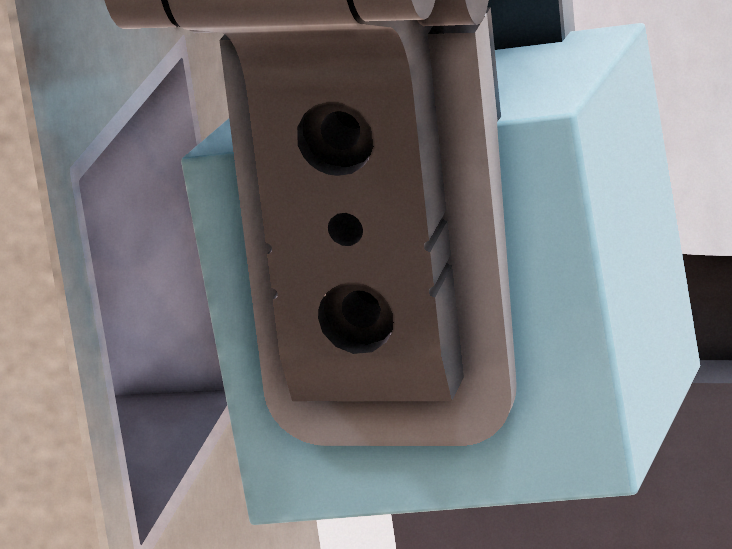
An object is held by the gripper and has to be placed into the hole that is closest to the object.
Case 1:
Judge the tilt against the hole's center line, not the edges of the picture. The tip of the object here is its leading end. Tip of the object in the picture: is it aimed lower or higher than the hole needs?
lower
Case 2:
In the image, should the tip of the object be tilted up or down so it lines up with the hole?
up
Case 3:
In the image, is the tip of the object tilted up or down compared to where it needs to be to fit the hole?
down
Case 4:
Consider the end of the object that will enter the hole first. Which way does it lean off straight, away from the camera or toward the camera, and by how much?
Away from the camera, 3°
